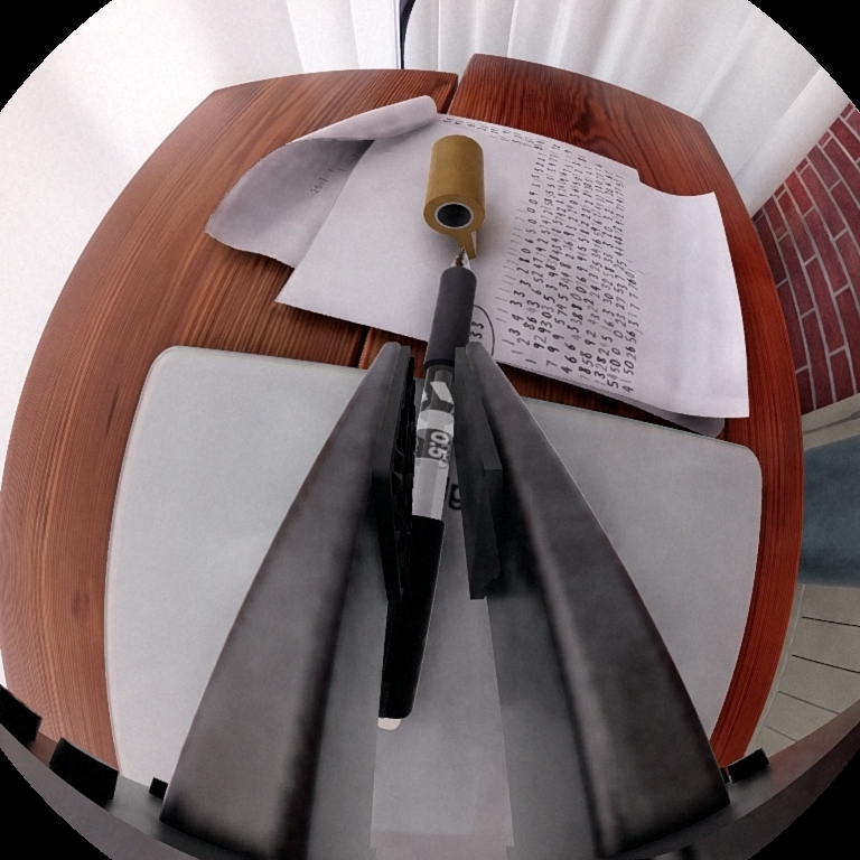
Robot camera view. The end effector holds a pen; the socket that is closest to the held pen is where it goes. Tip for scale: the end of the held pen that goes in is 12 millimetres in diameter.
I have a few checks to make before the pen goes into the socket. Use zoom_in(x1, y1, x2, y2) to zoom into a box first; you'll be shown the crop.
zoom_in(350, 150, 530, 330)
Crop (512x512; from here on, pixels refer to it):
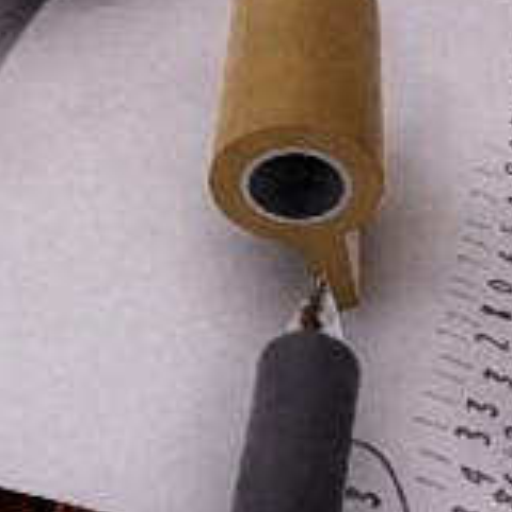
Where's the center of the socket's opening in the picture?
(296, 187)
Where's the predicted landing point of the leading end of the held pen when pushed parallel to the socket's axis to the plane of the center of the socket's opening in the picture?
(325, 189)
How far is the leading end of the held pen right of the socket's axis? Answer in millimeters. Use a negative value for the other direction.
3.9
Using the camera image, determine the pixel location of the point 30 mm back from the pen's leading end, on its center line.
(295, 451)
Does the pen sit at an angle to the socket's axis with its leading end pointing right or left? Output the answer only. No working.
Right
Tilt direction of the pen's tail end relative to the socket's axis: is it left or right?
Left
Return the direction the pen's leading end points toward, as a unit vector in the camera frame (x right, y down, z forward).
[0.15, -0.92, 0.36]
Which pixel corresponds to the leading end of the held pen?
(323, 275)
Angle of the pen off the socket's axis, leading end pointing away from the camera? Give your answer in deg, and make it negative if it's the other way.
8
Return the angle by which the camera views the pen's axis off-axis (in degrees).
40 degrees
